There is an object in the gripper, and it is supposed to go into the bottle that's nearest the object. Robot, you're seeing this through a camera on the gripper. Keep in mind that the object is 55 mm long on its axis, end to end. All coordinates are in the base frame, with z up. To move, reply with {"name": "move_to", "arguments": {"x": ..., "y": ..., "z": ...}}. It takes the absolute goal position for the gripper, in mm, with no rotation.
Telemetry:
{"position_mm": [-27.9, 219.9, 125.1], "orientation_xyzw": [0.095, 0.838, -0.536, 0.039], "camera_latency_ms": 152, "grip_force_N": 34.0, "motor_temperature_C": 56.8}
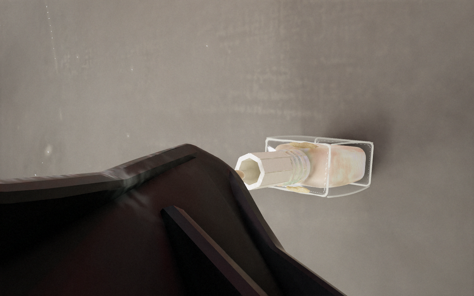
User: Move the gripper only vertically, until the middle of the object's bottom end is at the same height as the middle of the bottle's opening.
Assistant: {"name": "move_to", "arguments": {"x": -27.9, "y": 219.9, "z": 119.8}}
